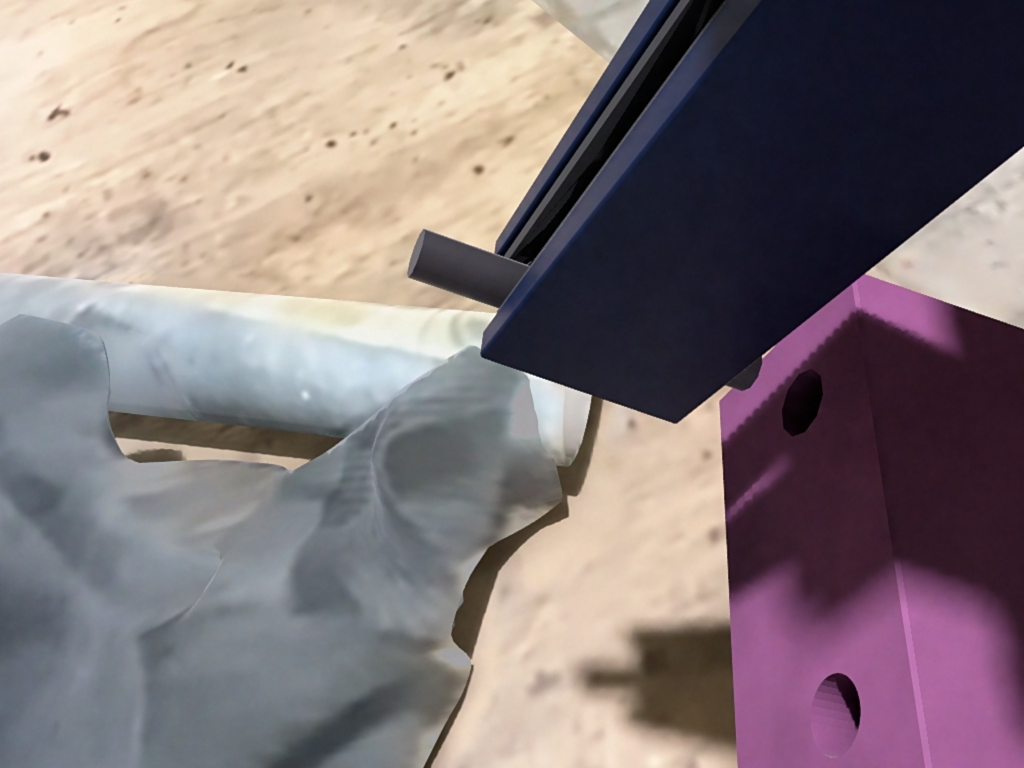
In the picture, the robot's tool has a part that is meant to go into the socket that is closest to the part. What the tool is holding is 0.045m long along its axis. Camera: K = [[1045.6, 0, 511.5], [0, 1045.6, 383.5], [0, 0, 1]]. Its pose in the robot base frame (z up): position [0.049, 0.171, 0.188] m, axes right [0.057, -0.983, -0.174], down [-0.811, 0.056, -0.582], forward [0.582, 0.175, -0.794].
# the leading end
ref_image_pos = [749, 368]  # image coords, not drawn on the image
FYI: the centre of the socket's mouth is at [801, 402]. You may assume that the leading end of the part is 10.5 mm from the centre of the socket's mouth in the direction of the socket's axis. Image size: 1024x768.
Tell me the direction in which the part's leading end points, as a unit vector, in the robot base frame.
[-0.03, -0.84, -0.54]
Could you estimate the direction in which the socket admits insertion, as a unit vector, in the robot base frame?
[-0.01, -0.86, -0.52]
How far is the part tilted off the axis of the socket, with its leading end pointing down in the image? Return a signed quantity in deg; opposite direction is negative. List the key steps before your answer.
Leading end at [749, 368]
30 mm back along its center line: [534, 294]
If it were straight, that would be at [530, 301]
The difference has a component of 8.4 px up in the image
At about 8.38 px/mm, that's 8.4 / 8.38 = 1.0 mm
Its rear end leans asin(1.0 / 30) = 2° that way, so its leading end points down in the image
=> +2
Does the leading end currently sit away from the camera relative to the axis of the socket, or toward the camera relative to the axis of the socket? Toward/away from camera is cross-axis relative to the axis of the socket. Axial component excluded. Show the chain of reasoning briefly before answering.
Leading end at [749, 368], socket at [801, 402]
Gap along the axis ≈ 10.5 mm
Pushed straight in, it lands at [820, 390]
Its miss has a component of 13.8 px toward the camera
Scale that way ≈ 3.98 px/mm
Offset = 13.8 / 3.98 = 3.5 mm
=> toward
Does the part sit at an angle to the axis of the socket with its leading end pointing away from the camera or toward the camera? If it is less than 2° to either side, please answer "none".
none
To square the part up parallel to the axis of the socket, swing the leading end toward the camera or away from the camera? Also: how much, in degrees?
1° toward
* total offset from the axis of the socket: 4.1 mm
